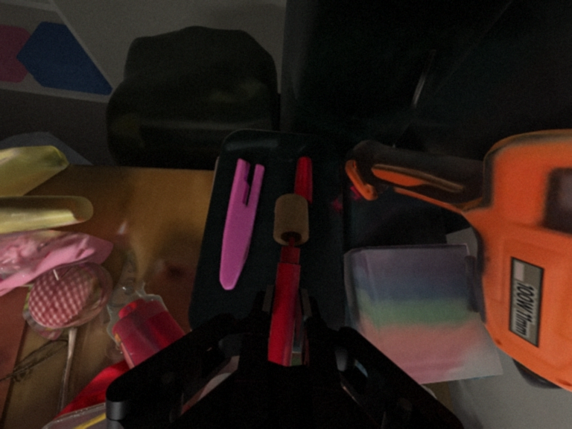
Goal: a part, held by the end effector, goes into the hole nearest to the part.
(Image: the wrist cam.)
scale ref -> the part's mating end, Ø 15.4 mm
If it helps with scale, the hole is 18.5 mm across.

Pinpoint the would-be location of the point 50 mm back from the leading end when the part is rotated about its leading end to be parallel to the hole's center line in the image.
(291, 298)

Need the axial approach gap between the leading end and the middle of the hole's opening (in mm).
0.9 mm

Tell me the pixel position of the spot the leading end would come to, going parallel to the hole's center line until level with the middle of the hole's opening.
(292, 236)

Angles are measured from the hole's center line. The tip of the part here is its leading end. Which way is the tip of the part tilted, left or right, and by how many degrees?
Right, 5 degrees

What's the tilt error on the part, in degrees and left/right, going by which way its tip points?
5° right

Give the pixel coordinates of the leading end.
(292, 237)

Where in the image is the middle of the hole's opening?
(291, 237)

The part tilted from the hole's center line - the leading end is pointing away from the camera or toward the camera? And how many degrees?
toward, 25 degrees

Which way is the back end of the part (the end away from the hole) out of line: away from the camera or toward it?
Away from the camera

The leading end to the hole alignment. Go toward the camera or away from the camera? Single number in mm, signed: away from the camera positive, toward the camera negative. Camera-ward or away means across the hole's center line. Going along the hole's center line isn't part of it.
1.7

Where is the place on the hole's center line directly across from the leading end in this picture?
(291, 238)

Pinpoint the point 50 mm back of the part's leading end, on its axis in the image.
(285, 299)

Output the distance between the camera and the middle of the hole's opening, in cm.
18.4 cm
